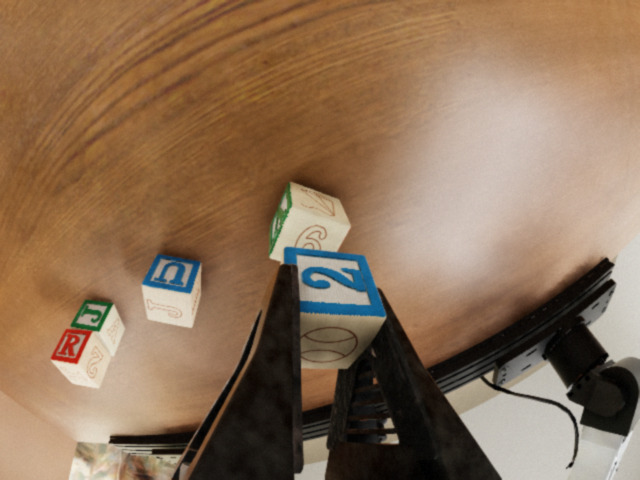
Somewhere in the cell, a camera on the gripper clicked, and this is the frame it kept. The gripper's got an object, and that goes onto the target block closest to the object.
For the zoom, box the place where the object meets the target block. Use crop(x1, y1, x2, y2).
crop(190, 160, 390, 360)
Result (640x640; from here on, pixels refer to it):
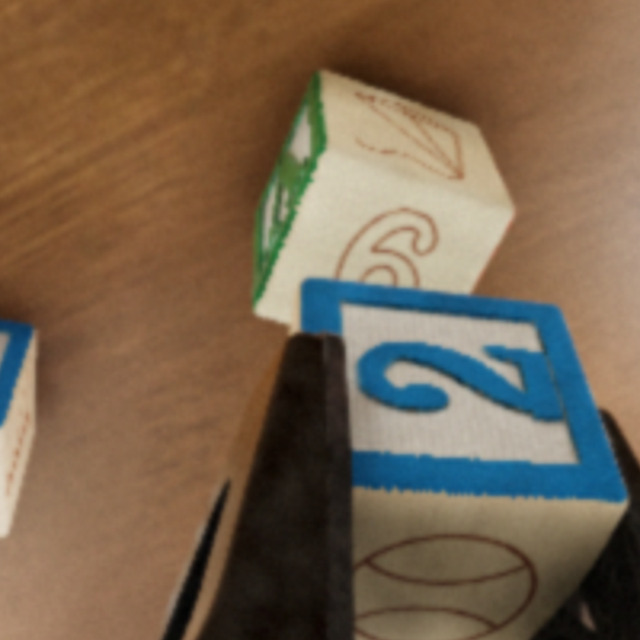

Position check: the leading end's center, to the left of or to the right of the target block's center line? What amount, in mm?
right, 0.3 mm

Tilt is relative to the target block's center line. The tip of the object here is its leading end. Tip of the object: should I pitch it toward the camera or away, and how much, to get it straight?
Away, 2°

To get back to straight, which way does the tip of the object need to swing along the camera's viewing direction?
Away from the camera

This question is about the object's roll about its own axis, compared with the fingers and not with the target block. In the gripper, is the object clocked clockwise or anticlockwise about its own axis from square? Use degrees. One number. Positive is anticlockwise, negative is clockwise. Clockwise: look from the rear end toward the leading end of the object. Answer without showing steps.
12

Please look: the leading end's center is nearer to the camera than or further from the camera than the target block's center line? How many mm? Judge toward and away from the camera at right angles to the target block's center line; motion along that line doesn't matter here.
nearer, 0.3 mm

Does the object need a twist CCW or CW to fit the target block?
It needs a 13° twist CW.

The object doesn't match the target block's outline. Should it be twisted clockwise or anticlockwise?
clockwise

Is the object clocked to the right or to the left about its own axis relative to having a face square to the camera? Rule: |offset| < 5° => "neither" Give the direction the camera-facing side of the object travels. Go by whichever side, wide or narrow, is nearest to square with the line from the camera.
right

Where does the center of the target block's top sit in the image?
[382, 265]

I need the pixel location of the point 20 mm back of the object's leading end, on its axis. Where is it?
[425, 515]

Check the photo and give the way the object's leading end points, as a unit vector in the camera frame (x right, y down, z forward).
[-0.10, -0.56, 0.82]

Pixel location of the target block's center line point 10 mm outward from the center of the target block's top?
[389, 305]

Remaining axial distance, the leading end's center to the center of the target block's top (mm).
27.1 mm

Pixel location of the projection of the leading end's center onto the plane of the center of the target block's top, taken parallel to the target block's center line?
[384, 263]
